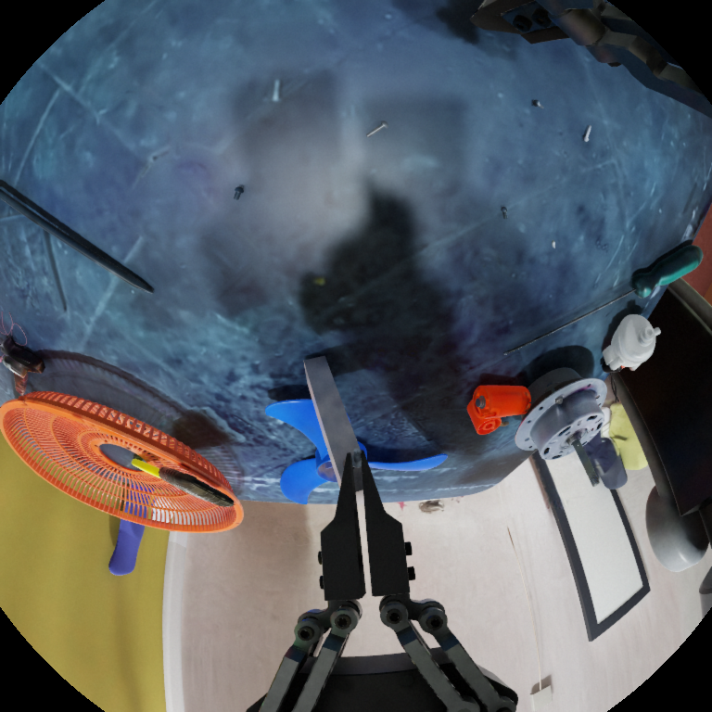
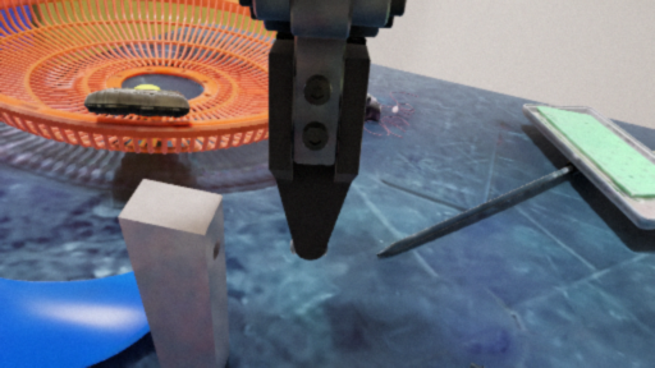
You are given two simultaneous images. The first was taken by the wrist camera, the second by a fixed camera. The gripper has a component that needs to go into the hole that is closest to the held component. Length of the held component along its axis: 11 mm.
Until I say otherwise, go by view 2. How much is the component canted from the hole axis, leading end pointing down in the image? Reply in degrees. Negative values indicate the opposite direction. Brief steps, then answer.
Leading end at (290, 241)
10 mm back along its center line: (324, 250)
If it were straight, that would be at (325, 249)
The difference has a component of 1.0 px down in the image
At about 3.57 px/mm, that's 1.0 / 3.57 = 0.3 mm
Its tail end leans asin(0.3 / 10) = 2° that way, so its leading end points up in the image
Answer: -2
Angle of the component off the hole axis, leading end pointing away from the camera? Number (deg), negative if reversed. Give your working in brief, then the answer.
If it were straight, the component would be seen about 85° from end-on
It's seen about 86° from end-on
Its tail end leans 86 - 85 = 1° farther from the camera, so its leading end points closer to the camera
Answer: -1
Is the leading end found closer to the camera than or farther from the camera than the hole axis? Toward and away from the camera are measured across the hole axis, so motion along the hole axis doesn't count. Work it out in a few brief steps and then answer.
View 2: leading end at (290, 241), hole at (216, 248)
View 1: leading end at (357, 463), hole at (349, 463)
Let g be the gap along the axis, d the offset away from view 2's camera, and s the offset downward in view 2
s ≈ -6.2 mm
In view 2 it looks 19.4 mm out along the axis: 0.97 g + 0.23 d = 19.4
In view 1 it looks 3.3 mm across the axis (right is positive): -0.8 d + 0.6 s = 3.3
Solving: g = 22.1 mm, d = -8.8 mm
Answer: Closer
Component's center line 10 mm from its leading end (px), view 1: (357, 451)
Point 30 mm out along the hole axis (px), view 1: (348, 434)
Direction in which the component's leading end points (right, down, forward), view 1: [-0.01, 0.74, 0.67]
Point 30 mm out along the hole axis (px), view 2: (314, 269)
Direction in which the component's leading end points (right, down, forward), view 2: [-0.97, -0.23, 0.02]
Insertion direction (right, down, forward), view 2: [-0.98, -0.20, 0.03]
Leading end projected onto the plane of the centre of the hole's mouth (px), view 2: (215, 226)
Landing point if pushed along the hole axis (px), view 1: (356, 481)
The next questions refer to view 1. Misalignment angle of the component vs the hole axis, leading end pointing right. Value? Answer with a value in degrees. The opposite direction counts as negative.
0
